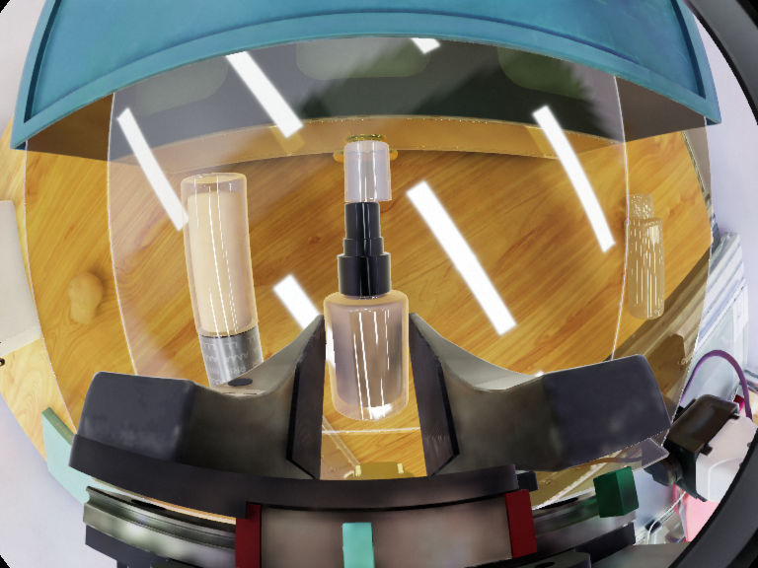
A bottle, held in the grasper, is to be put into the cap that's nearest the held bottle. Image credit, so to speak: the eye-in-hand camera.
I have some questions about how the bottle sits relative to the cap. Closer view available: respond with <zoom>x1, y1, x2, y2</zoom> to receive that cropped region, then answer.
<zoom>290, 180, 450, 340</zoom>
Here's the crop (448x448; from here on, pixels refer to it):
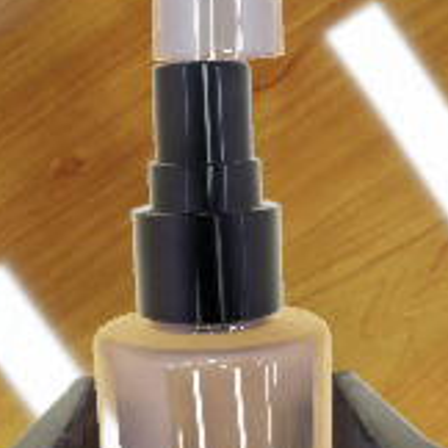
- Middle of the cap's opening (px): (218, 56)
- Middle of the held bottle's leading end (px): (200, 63)
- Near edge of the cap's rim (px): (219, 53)
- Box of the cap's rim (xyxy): [160, 52, 277, 60]
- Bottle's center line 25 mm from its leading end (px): (206, 228)
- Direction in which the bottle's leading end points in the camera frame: [-0.03, -0.98, -0.18]
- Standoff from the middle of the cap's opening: 0.9 mm
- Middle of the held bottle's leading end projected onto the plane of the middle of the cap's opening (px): (200, 57)

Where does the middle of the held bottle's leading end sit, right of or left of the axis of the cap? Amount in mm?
2.7 mm left

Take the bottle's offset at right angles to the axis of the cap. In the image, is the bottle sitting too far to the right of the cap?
No

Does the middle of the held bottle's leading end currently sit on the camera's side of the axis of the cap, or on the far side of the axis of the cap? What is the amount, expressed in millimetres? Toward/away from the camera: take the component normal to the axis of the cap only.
Hard to tell from this view: probably between 11.0 mm to the camera's side and 18.0 mm to the far side. I'd look again from closer, or from another side.
